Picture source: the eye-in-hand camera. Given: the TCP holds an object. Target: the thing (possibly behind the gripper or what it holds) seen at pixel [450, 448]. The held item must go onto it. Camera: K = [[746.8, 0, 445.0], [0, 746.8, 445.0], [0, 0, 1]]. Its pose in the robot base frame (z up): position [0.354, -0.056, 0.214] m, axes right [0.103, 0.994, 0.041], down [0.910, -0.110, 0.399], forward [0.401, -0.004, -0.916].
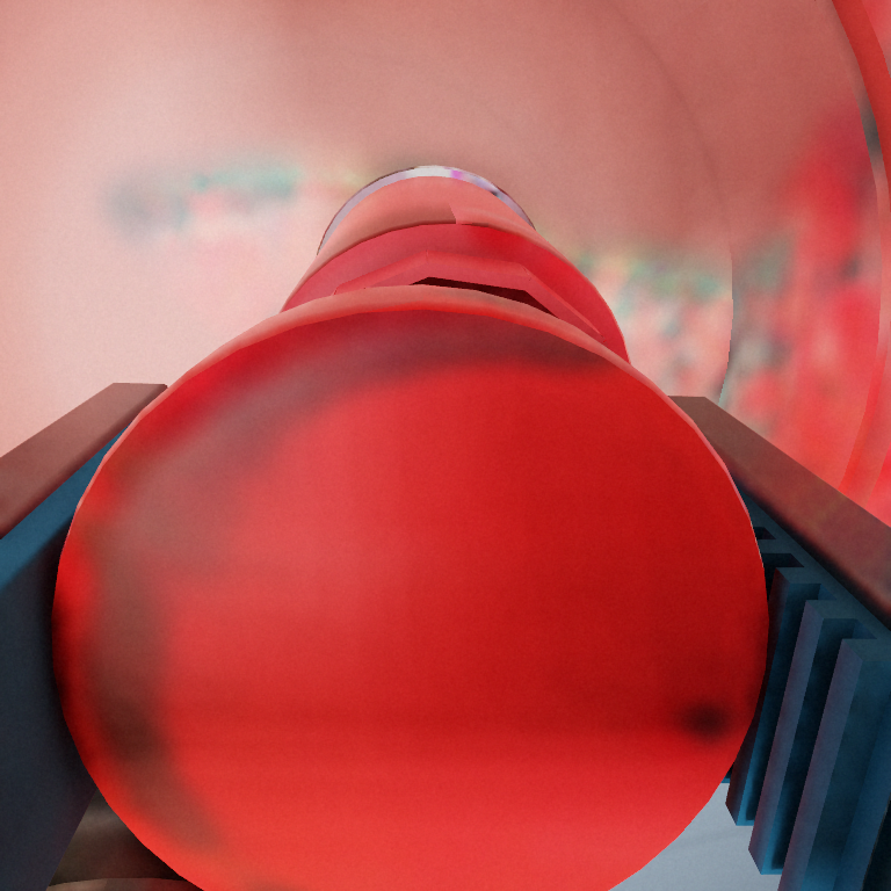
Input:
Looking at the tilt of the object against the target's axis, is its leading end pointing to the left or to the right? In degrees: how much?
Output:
0°
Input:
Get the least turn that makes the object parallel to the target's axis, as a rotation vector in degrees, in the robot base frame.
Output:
[1, 8, 0]
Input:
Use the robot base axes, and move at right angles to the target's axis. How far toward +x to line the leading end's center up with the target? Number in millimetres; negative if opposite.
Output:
0
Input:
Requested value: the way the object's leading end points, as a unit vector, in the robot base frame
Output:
[0.13, -0.01, -0.99]
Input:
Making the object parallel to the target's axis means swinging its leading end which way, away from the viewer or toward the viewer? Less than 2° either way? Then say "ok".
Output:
toward
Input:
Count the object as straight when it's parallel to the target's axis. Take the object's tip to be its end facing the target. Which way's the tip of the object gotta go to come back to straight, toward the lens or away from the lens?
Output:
Toward
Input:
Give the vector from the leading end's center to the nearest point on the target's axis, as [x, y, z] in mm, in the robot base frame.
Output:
[0.2, 4.0, 0.0]
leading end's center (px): (416, 587)
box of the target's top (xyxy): [268, 265, 628, 598]
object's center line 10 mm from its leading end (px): (417, 655)
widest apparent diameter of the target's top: 363 px
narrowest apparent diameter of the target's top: 331 px
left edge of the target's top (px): (268, 459)
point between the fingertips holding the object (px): (413, 488)
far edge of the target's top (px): (458, 599)
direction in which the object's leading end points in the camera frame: [-0.04, -0.27, 0.96]
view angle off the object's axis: 27°
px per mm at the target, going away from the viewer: 8.1
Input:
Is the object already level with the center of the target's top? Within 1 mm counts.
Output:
no
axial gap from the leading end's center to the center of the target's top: 27 mm
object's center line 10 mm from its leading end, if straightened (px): (417, 672)
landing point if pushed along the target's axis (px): (415, 450)
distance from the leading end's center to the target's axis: 4 mm
